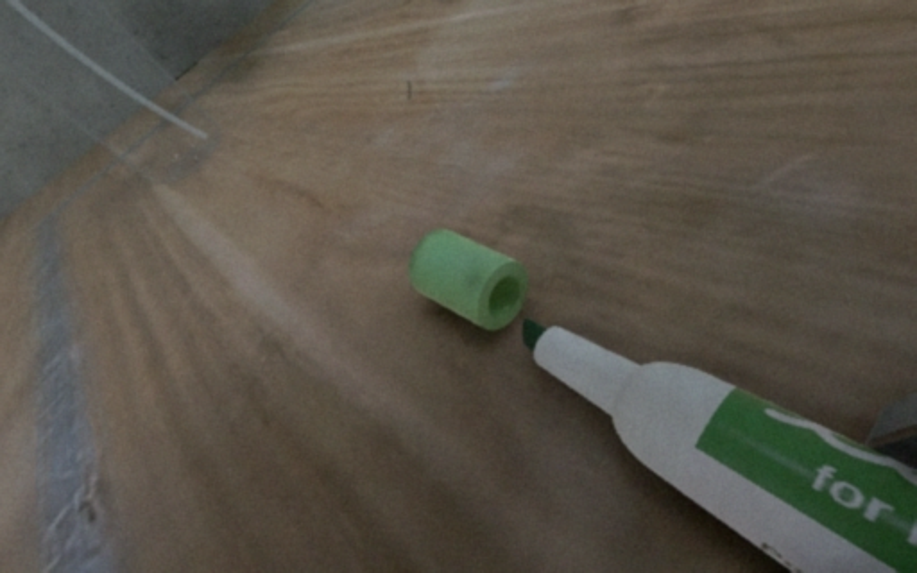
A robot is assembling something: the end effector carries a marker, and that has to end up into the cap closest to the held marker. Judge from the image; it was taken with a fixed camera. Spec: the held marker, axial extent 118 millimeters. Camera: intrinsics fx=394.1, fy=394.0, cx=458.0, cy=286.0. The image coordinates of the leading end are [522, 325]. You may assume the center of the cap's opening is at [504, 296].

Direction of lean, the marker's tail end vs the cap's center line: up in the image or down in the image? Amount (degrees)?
1° down

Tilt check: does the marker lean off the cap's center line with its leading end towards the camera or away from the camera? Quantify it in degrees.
2° away

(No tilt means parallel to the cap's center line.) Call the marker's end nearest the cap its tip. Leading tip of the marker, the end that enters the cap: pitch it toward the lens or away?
Toward the lens

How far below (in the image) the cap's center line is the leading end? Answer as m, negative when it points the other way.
0.003

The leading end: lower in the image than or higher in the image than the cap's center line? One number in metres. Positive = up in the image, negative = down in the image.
-0.003
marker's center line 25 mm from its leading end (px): [642, 393]
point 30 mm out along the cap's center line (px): [644, 366]
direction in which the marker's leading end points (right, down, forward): [-0.63, -0.36, 0.69]
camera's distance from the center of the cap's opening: 8.3 cm
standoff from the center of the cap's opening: 0.007 m
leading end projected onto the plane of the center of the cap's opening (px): [498, 312]
